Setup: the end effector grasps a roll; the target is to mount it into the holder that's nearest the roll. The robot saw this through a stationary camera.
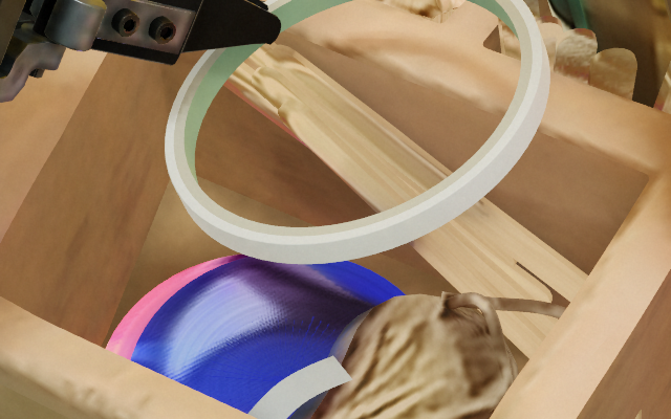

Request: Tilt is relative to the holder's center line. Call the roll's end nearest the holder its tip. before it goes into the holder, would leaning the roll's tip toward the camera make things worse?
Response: yes
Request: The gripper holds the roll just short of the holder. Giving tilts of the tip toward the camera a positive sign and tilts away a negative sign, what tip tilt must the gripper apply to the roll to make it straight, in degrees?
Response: -9°
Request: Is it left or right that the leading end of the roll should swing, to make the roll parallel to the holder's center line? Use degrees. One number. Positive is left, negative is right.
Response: 15
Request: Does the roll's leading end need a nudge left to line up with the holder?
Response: Yes
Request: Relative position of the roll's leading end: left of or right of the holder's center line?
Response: Right
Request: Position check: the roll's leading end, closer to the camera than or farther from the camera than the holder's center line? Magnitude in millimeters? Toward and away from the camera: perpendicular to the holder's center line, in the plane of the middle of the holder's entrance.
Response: 5 mm farther
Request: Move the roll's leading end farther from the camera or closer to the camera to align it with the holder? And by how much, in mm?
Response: 5 mm closer
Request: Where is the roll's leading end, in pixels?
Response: (359, 114)
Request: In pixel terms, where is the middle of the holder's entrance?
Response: (298, 212)
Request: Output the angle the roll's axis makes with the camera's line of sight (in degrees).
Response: 49
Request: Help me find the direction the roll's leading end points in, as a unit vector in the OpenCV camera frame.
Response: [0.32, 0.66, 0.68]
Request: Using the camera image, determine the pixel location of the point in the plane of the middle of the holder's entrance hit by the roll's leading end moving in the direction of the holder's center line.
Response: (364, 188)
